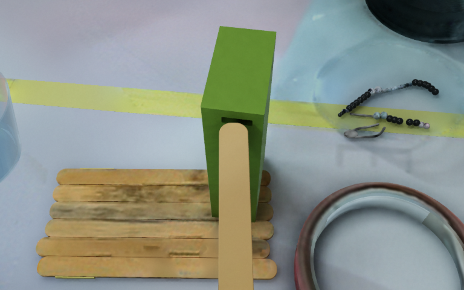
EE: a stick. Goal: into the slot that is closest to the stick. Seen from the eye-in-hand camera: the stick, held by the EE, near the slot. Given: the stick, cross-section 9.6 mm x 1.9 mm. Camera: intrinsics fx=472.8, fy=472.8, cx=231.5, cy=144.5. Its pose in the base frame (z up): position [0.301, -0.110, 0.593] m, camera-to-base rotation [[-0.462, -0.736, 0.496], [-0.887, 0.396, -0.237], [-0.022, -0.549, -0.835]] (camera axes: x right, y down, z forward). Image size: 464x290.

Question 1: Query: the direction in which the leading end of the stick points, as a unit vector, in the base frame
[0.89, -0.45, 0.01]

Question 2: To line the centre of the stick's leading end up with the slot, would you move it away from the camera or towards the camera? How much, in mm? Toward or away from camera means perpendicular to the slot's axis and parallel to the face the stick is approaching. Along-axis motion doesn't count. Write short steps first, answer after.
Leading end at [233, 124], slot at [236, 121]
Gap along the axis ≈ 4.2 mm
Pushed straight in, it lands at [235, 114]
Its miss has a component of 6.9 px towards the camera
Scale that way ≈ 1.71 px/mm
Offset = 6.9 / 1.71 = 4.0 mm
=> 4.0 mm away

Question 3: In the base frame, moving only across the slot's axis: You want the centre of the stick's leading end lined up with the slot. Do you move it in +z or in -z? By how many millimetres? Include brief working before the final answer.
Move right ≈ 1.0 mm, along [-0.59, -0.80, -0.12]
Move away from the camera ≈ 4.0 mm, along [0.07, 0.10, -0.99]
z: 1.0 × -0.12 + 4.0 × -0.99 = -4.1 mm
=> 4.1 mm -z

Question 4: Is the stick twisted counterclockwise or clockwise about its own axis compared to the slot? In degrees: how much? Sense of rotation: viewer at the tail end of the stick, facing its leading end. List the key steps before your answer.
Across its leading end, its midline runs from [222, 124] to [244, 124]
Matched to the slot, that would run from [222, 124] to [244, 123]
So it's rolled about 1° clockwise
=> 1° clockwise

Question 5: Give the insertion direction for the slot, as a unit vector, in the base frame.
[0.81, -0.59, 0.00]

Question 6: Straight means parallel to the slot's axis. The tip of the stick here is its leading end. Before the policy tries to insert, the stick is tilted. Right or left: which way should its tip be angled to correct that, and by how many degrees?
Right, 9 degrees

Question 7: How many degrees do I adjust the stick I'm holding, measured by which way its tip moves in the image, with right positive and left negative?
9°

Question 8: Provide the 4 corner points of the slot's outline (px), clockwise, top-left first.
[221, 116], [252, 120], [252, 126], [221, 122]

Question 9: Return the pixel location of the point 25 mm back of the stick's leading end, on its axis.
[234, 190]

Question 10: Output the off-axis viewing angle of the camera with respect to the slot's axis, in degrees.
54

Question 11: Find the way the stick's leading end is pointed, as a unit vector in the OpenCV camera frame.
[-0.01, -0.84, 0.55]

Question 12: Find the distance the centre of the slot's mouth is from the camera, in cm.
16.5 cm

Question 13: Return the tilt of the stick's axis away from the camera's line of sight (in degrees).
54

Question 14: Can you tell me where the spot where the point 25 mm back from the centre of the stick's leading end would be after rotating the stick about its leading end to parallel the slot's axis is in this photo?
[221, 189]
